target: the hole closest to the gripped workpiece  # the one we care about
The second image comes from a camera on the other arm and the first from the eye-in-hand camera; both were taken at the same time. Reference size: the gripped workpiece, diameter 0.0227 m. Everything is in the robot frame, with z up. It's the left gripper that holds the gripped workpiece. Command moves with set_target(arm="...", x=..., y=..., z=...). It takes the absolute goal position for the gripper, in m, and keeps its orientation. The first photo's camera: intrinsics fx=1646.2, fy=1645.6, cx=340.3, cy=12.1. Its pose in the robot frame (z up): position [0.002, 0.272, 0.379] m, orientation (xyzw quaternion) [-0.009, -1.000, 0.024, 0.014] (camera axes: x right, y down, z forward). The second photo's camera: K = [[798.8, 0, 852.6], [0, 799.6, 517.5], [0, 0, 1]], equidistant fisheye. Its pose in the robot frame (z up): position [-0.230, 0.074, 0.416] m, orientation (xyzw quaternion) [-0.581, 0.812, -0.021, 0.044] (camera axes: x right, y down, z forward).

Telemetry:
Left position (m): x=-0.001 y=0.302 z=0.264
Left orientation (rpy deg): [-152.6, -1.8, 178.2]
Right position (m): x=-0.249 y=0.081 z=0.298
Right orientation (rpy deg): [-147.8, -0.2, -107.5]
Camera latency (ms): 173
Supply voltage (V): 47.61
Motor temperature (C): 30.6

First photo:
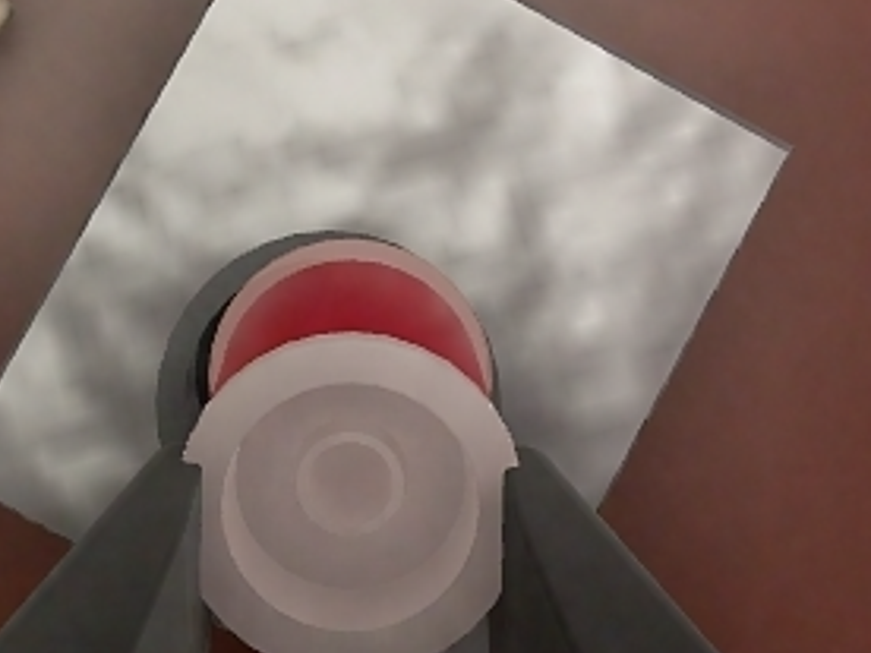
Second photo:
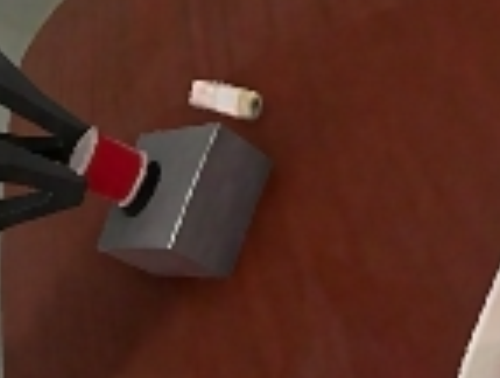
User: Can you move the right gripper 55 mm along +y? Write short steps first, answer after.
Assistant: Now at x=-0.249 y=0.081 z=0.298
Move by x=0.000 y=0.055 z=0.000
x: -0.249 + 0.000 = -0.249
y: 0.081 + 0.055 = 0.136
z: 0.298 + 0.000 = 0.298
=> set_target(arm="right", x=-0.249, y=0.136, z=0.298)

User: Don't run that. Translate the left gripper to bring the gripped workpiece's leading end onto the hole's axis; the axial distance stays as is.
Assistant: set_target(arm="left", x=0.001, y=0.306, z=0.264)
